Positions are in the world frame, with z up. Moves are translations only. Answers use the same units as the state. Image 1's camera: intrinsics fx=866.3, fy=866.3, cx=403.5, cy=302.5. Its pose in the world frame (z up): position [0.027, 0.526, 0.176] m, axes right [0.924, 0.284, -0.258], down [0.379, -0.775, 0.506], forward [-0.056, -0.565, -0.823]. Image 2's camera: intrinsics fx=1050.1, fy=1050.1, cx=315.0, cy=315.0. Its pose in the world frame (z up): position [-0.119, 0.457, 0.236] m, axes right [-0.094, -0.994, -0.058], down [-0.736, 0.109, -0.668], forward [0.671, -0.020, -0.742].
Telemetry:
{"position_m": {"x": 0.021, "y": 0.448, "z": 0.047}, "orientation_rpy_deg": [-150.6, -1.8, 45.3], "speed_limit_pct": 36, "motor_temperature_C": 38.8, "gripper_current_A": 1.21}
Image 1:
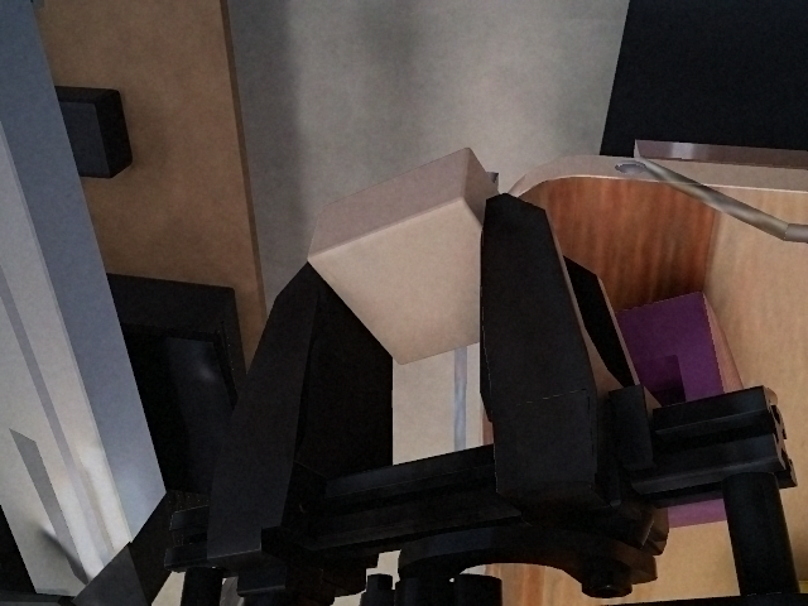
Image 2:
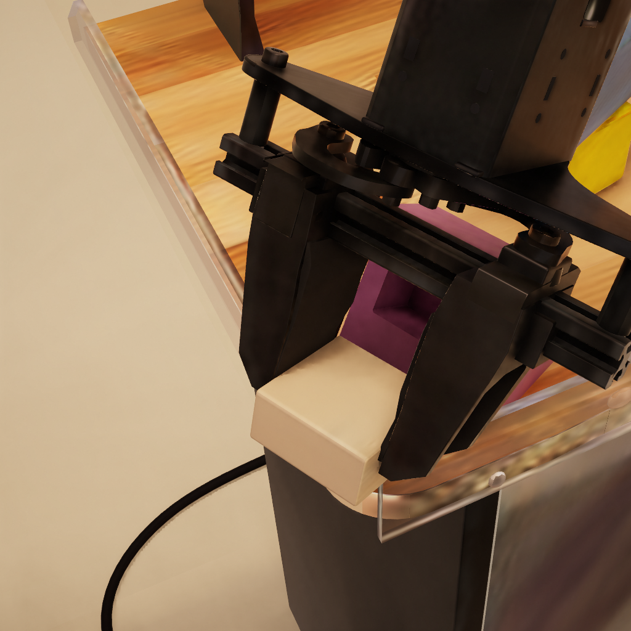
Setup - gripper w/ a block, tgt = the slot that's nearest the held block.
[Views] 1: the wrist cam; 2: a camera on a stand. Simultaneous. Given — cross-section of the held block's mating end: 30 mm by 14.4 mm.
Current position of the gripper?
{"x": 0.021, "y": 0.448, "z": 0.047}
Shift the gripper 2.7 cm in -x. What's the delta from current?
{"x": -0.027, "y": 0.000, "z": 0.000}
